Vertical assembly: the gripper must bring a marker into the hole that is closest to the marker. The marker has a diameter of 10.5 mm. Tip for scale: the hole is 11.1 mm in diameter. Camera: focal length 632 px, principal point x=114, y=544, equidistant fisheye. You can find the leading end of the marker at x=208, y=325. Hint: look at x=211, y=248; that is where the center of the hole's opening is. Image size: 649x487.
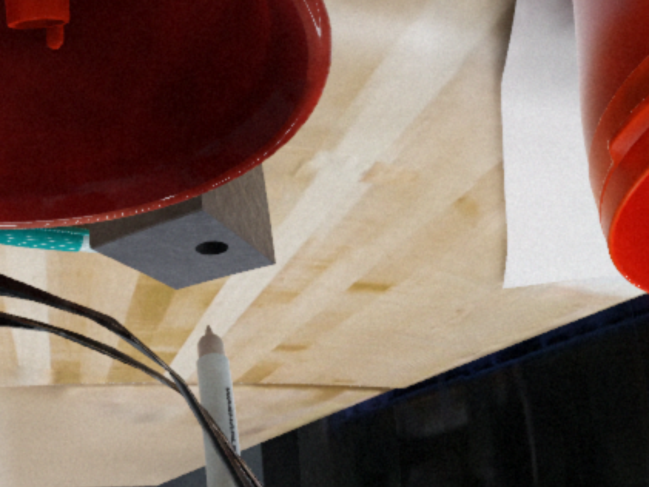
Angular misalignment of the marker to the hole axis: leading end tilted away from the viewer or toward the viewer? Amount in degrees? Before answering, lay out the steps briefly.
If it were straight, the marker would be seen about 72° from end-on
It's seen about 53° from end-on
Its back end leans 72 - 53 = 19° toward the viewer, so its leading end points away from the viewer
Answer: 19° away
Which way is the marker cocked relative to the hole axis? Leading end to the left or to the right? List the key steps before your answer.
Leading end at x=208, y=325
50 mm back along its center line: x=223, y=463
If it were straight, that would be at x=217, y=477
The difference has a component of 6.3 px to the right
At about 3.3 px/mm, that's 6.3 / 3.3 = 1.9 mm
Its back end leans asin(1.9 / 50) = 2° that way, so its leading end points to the left
Answer: left
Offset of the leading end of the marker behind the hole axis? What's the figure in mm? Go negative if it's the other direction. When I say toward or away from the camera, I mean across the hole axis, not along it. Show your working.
Leading end at x=208, y=325, hole at x=211, y=248
Gap along the axis ≈ 27.1 mm
Pushed straight in, it lands at x=201, y=251
Its miss has a component of 2.7 px away from the viewer
Scale that way ≈ 1.22 px/mm
Offset = 2.7 / 1.22 = 2.2 mm
Answer: 2.2
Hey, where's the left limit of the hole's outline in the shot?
x=195, y=249
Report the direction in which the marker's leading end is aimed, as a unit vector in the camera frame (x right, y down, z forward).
[-0.02, -0.95, 0.31]
